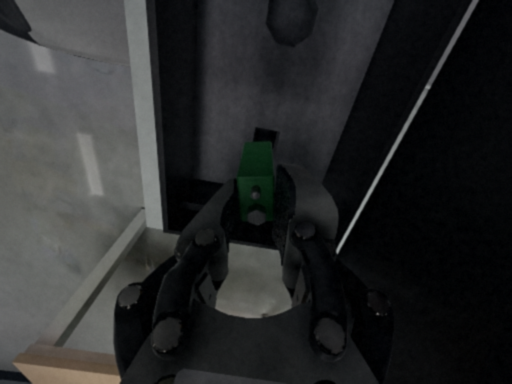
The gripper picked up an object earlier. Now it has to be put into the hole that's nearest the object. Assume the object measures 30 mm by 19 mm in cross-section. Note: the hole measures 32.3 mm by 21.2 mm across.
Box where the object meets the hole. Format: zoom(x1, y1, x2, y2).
zoom(180, 100, 330, 250)
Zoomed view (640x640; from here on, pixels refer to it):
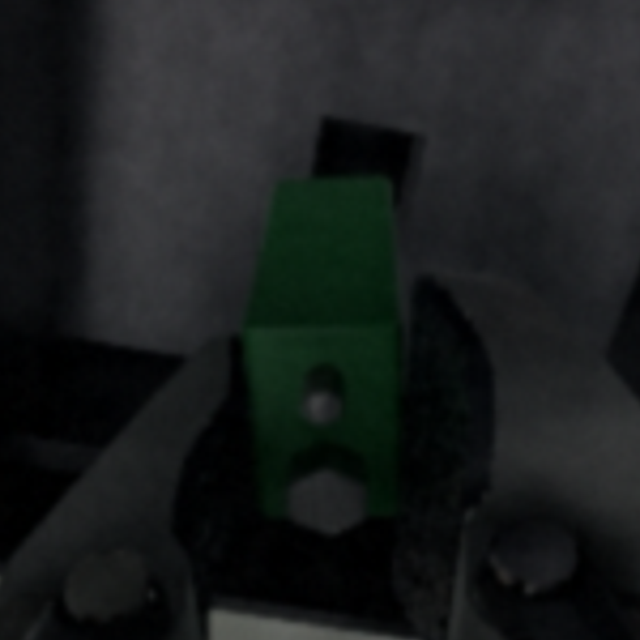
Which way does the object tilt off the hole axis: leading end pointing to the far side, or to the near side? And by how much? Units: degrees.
0 degrees
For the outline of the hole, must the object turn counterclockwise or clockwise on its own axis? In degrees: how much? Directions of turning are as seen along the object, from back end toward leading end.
Clockwise, 12 degrees
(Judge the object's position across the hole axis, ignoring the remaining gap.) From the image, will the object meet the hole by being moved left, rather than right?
No
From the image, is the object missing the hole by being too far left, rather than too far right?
Yes
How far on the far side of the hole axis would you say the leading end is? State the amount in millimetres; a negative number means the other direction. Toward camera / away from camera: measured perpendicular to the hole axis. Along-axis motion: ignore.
-3
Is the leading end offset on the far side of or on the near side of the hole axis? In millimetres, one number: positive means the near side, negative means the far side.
+3
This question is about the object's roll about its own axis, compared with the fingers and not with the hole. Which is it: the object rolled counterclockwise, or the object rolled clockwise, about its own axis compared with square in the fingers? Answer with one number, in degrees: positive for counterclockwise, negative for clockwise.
+2
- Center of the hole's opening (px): (358, 202)
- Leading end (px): (334, 261)
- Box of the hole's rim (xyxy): [294, 114, 428, 282]
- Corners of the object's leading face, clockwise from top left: (273, 177), (391, 173), (390, 337), (284, 339)
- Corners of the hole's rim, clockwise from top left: (320, 114), (428, 134), (393, 282), (294, 265)
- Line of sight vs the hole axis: 21 degrees
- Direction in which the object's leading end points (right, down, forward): [0.03, -0.54, 0.84]
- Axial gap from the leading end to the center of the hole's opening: 34 mm
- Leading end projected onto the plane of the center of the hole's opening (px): (340, 189)
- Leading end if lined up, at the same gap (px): (356, 276)
